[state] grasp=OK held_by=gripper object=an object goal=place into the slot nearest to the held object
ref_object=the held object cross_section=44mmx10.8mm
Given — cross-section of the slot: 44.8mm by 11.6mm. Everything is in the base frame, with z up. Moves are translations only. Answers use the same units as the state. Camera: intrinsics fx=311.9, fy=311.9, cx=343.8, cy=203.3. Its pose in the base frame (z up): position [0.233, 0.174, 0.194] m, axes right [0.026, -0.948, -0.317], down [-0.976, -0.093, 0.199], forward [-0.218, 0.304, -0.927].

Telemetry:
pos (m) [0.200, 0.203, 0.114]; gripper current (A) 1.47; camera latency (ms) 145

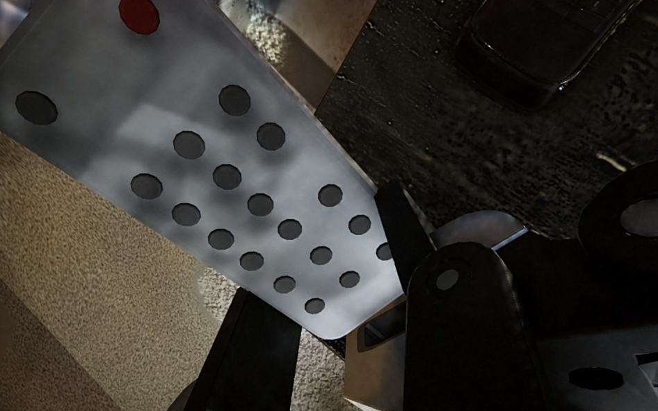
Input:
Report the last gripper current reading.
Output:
1.47 A
